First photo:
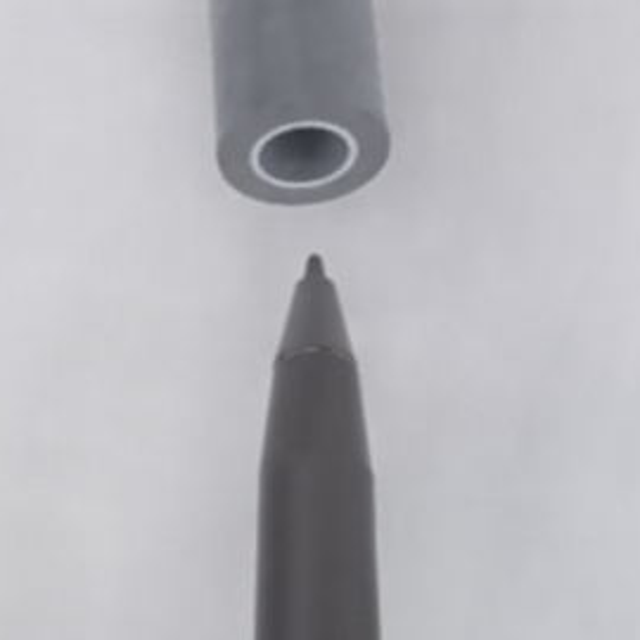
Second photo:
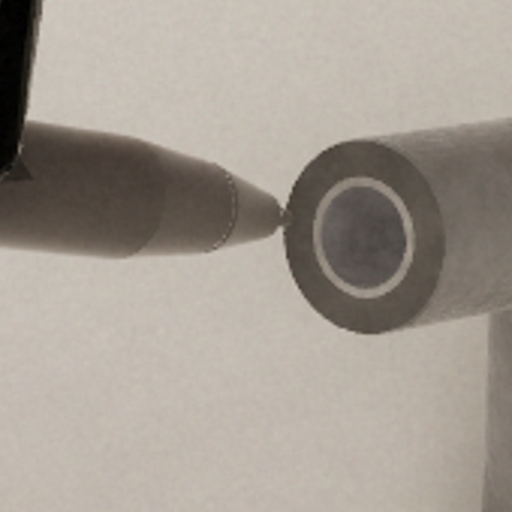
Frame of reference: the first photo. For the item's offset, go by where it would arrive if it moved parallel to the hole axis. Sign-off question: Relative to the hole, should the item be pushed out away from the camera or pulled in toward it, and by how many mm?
Out away from the camera, 2.8 mm
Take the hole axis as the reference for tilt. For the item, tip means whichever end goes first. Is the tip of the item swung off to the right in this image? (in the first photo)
Yes.
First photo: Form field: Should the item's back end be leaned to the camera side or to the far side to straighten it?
The back end should be leaned 9° to the far side.
